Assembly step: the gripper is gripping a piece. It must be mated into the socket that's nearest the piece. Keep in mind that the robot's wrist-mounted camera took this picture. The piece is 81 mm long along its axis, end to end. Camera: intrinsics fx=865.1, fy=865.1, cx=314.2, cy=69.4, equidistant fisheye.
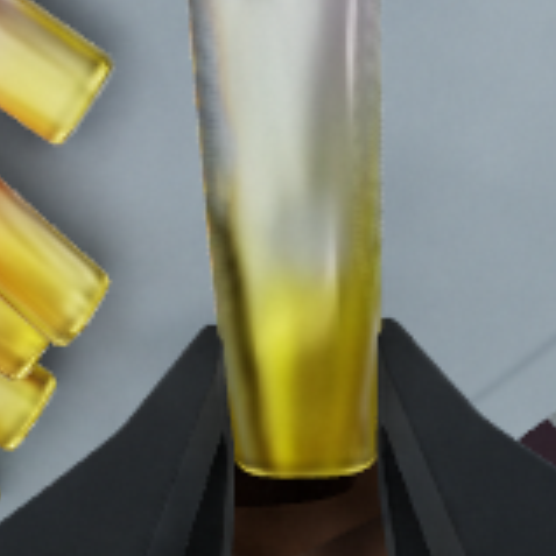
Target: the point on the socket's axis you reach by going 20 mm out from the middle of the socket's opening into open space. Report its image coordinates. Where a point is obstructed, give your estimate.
[255, 366]
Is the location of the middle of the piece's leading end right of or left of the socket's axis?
right
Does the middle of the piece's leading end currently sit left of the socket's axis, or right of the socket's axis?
right
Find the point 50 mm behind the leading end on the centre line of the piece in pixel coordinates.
[290, 140]
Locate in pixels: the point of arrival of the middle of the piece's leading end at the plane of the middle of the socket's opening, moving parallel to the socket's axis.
[309, 474]
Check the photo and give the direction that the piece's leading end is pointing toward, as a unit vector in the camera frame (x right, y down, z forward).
[0.03, 0.95, 0.32]
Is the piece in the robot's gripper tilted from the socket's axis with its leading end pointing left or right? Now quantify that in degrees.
left, 5.1 deg
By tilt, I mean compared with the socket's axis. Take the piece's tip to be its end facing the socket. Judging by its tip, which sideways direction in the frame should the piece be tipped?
Right
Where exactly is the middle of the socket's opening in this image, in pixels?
[278, 479]
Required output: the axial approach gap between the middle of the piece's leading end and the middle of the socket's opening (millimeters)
3 mm
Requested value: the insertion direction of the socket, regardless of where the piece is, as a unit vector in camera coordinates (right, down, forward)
[0.14, 0.97, 0.20]
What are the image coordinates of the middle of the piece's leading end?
[306, 457]
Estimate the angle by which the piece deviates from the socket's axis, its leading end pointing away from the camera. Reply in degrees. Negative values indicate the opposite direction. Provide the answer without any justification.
7.9
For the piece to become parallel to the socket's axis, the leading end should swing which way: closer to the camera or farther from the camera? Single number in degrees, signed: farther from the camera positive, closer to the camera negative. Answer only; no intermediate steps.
-7.9
